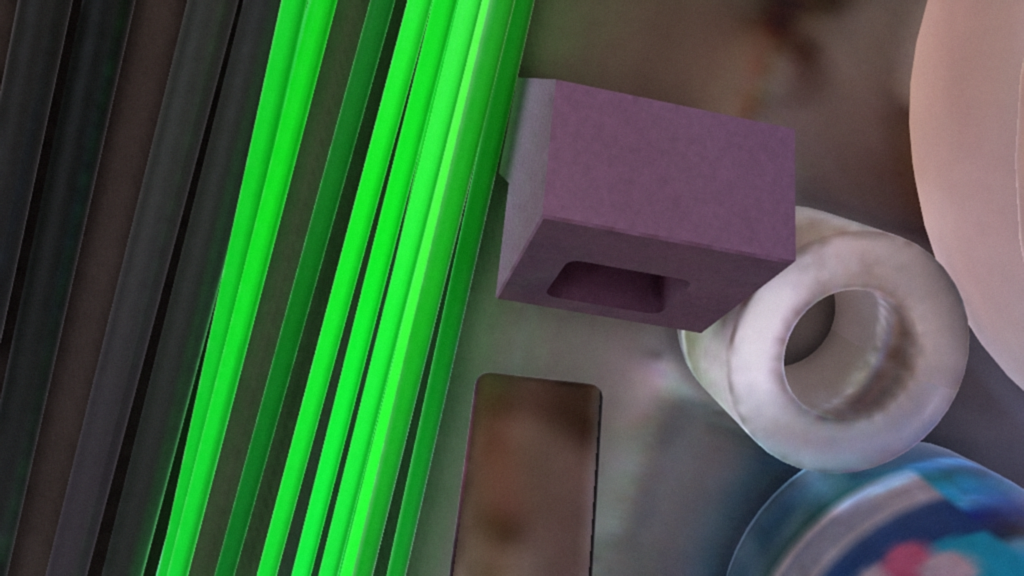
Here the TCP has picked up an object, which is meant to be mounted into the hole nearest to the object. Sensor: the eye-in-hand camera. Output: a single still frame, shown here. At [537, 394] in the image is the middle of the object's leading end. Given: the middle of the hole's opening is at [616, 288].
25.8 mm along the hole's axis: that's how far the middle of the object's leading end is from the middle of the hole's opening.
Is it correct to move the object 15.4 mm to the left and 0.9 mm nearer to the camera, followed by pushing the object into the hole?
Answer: No. That move goes the wrong way. Swing the object's tail end 9 deg further from the camera, pivoting on its leading end. Roll it 10 deg clockwise, as seen from its tail end. Move the object 15.4 mm to the right and 0.9 mm nearer to the camera. Then guide it straight in.
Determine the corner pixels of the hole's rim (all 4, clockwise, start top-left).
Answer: [569, 259], [695, 281], [658, 315], [543, 295]
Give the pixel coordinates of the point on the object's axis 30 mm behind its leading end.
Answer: [524, 530]
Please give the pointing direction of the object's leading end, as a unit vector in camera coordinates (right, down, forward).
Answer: [0.10, -0.86, 0.50]
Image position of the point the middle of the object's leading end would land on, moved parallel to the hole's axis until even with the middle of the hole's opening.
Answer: [548, 284]
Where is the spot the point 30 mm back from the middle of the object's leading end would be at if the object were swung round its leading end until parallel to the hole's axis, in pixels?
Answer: [524, 534]
